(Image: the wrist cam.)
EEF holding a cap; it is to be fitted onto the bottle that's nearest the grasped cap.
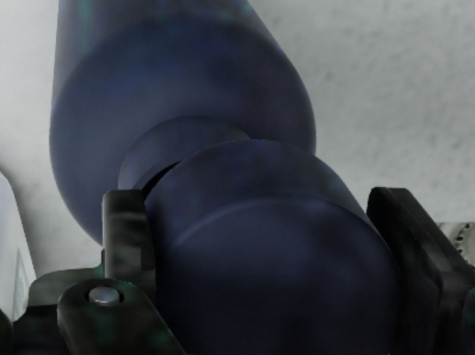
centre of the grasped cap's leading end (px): (244, 244)
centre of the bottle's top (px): (202, 222)
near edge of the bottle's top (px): (179, 151)
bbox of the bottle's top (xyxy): [122, 149, 282, 291]
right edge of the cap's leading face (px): (357, 211)
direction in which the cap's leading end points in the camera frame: [0.03, -0.38, 0.92]
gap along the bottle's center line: 35.0 mm
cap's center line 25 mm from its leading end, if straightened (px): (269, 315)
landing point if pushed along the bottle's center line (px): (219, 170)
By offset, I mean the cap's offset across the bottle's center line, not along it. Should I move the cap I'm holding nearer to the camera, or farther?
I should move it farther.
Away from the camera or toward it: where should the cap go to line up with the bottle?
Away from it
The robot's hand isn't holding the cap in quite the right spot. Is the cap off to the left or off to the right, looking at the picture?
It's off to the right.
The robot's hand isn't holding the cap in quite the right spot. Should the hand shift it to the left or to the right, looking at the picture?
It should shift it to the left.
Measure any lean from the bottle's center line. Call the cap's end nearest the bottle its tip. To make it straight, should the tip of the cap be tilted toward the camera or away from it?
The tip should be tilted 2° toward the camera.
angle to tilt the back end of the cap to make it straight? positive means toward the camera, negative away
-2°
